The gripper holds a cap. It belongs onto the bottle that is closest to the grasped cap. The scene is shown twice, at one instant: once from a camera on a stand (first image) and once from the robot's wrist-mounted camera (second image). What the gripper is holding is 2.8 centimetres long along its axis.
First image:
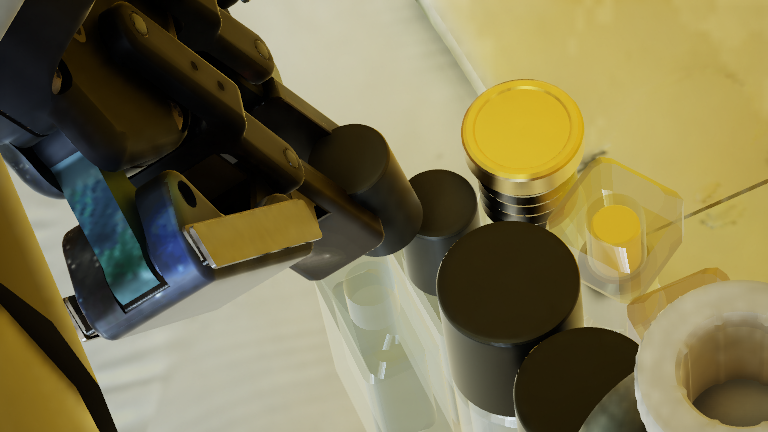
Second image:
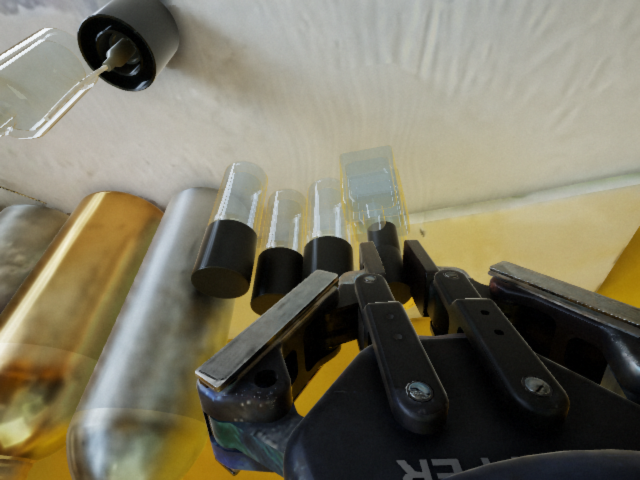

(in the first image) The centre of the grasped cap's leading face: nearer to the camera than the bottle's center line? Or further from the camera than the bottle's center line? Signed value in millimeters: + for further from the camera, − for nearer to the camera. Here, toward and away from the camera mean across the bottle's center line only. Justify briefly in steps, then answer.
The first image: leading end at (382, 220), bottle at (369, 283)
The second image: leading end at (383, 258), bottle at (374, 223)
Let g be the gap along the axis, d the offset away from the first image's camera, and s the offset to the right in the first image
s ≈ 6.0 mm
In the first image it looks 13.5 mm out along the axis: 0.51 g + 0.86 d - 0.01 s = 13.5
In the second image it looks 19.3 mm out along the axis: 0.73 g + 0.15 d + 0.66 s = 19.3
Solving: g = 20.2 mm, d = 3.8 mm
=> 3.8

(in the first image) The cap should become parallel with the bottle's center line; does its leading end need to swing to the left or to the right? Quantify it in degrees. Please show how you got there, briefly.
Leading end at (382, 220)
20 mm back along its center line: (357, 176)
If it were straight, that would be at (373, 174)
The difference has a component of 16.6 px to the left
At about 4.46 px/mm, that's 16.6 / 4.46 = 3.7 mm
Its rear end leans asin(3.7 / 20) = 11° that way, so its leading end points to the right
=> 11° left

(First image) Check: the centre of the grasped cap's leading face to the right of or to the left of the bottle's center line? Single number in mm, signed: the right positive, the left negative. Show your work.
Leading end at (382, 220), bottle at (369, 283)
Gap along the axis ≈ 20.1 mm
Pushed straight on, it lands at (391, 264)
Its miss has a component of 25.6 px to the right
Scale that way ≈ 4.23 px/mm
Offset = 25.6 / 4.23 = 6.1 mm
=> 6.1
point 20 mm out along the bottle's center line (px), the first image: (359, 239)
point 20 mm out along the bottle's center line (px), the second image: (378, 251)
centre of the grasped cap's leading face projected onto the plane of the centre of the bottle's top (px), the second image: (379, 231)

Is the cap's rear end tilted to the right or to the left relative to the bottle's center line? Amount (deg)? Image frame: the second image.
4° right

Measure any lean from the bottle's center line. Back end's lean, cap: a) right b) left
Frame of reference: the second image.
a
